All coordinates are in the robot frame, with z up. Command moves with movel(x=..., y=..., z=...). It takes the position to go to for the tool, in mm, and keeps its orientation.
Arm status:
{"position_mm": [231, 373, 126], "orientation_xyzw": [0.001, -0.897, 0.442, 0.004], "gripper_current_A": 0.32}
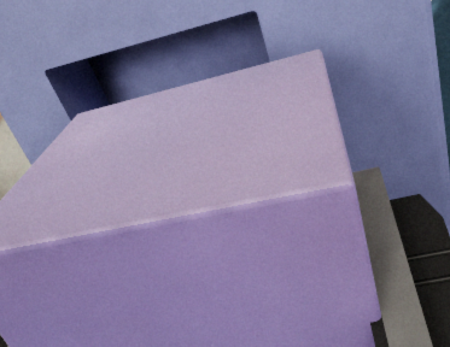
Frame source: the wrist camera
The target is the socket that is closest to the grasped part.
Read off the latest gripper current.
0.32 A
